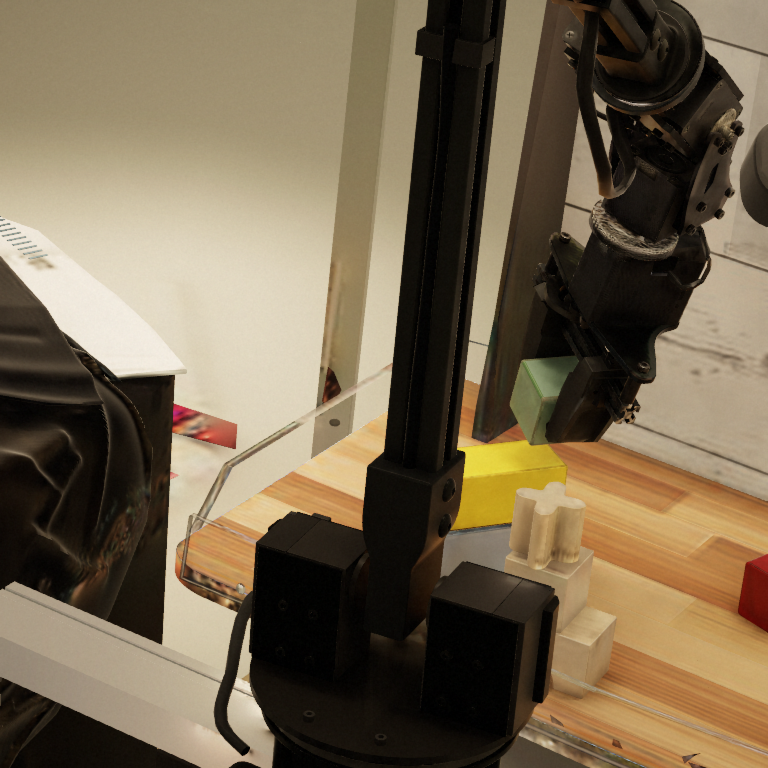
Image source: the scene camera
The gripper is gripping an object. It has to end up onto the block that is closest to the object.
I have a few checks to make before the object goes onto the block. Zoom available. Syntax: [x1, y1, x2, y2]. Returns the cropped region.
[330, 250, 690, 610]
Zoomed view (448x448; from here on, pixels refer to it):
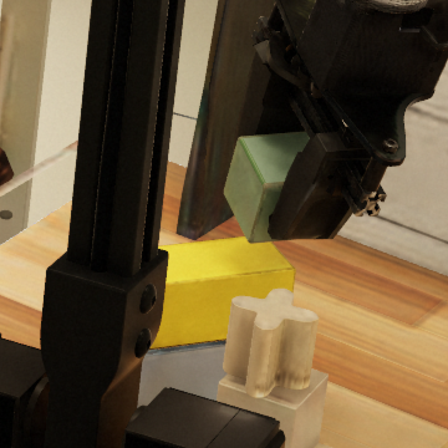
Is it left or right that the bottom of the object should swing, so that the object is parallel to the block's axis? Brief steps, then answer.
Bottom at [271, 216]
20 mm back along its center line: [282, 176]
If it were straight, that would be at [277, 168]
The difference has a component of 6.0 px right
At about 2.73 px/mm, that's 6.0 / 2.73 = 2.2 mm
Its top leans asin(2.2 / 20) = 6° that way, so its bottom points left
Final answer: right
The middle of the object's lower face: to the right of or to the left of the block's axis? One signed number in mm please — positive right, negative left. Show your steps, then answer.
Bottom at [271, 216], block at [208, 258]
Gap along the axis ≈ 21.2 mm
Pushed straight on, it lands at [264, 266]
Its miss has a component of 56.1 px right
Scale that way ≈ 2.68 px/mm
Offset = 56.1 / 2.68 = 20.9 mm
Final answer: 20.9
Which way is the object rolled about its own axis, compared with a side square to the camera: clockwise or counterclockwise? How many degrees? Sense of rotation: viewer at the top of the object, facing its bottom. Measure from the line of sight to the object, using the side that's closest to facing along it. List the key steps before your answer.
Across its bottom, its midline runs from [235, 219] to [307, 213]
Square to the camera, that would run from [233, 205] to [309, 227]
So it's rolled about 31° counterclockwise
Final answer: 31° counterclockwise
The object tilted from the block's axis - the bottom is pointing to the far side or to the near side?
far side
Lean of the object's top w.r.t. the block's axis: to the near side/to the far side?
near side
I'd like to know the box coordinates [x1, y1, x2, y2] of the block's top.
[119, 232, 297, 286]
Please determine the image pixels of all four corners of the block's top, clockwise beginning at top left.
[119, 249], [265, 232], [297, 268], [150, 286]
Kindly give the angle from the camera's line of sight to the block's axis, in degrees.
62
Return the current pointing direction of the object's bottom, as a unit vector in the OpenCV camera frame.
[-0.17, 0.74, 0.64]
